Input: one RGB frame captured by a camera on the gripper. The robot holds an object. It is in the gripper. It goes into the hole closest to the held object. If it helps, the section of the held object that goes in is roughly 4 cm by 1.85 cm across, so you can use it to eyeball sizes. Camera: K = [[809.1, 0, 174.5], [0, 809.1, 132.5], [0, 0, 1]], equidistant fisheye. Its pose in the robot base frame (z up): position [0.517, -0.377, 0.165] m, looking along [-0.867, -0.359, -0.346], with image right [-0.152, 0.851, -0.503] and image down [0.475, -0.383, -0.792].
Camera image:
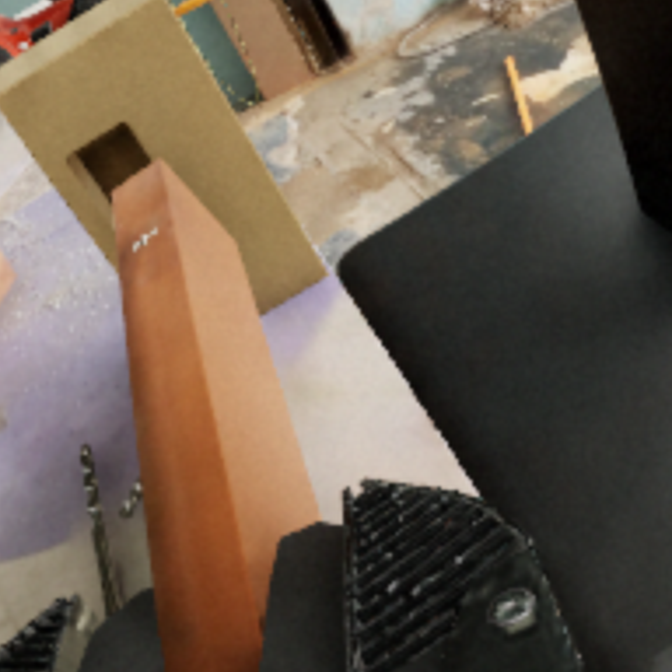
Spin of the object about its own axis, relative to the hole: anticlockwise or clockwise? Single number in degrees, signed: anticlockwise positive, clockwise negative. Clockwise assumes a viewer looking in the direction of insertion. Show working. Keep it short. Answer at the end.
Across its leading end, its midline runs from [151, 236] to [200, 202]
Matched to the hole, that would run from [149, 233] to [202, 205]
So it's rolled about 7° anticlockwise
So: 7

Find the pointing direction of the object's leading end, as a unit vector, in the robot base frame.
[-0.96, -0.24, 0.11]

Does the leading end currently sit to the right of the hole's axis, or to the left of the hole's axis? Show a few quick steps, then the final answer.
Leading end at [175, 219], hole at [131, 193]
Gap along the axis ≈ 21.1 mm
Pushed straight in, it lands at [166, 192]
Its miss has a component of 34.1 px to the right
Scale that way ≈ 3.1 px/mm
Offset = 34.1 / 3.1 = 11.0 mm
So: right

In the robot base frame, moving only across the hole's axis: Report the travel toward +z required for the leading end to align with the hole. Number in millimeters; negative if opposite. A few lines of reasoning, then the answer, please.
Move to the right ≈ -11.0 mm, along [-0.32, 0.90, -0.28]
Move further from the camera ≈ -3.0 mm, along [0.09, -0.26, -0.96]
z: -11.0 × -0.28 + -3.0 × -0.96 = 6.0 mm
So: 6.0

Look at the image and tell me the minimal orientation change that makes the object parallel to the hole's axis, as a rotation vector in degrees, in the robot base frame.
[2, -6, 6]

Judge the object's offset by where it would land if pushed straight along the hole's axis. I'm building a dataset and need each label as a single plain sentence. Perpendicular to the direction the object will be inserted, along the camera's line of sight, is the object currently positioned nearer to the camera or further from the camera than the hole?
It is positioned further from the camera.

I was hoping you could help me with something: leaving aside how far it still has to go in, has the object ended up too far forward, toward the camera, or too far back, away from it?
back

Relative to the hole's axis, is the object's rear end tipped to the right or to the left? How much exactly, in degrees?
4° left

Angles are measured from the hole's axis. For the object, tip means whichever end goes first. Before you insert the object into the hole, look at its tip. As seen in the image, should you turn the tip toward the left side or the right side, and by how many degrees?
The left side, 4 degrees

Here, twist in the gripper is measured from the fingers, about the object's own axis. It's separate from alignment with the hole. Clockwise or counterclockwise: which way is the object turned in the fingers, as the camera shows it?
counterclockwise

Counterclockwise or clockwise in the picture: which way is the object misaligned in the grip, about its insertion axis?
counterclockwise

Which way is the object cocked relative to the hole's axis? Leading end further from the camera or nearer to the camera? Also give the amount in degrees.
7° nearer

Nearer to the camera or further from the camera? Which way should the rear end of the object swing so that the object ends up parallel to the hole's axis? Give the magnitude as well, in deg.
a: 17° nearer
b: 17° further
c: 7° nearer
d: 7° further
c

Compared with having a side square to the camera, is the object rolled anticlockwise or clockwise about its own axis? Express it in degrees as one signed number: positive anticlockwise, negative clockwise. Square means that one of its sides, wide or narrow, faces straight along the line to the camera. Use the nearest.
26

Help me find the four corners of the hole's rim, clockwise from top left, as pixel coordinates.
[63, 158], [125, 120], [195, 227], [136, 262]

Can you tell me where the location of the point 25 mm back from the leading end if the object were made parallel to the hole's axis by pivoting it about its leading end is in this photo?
[189, 257]
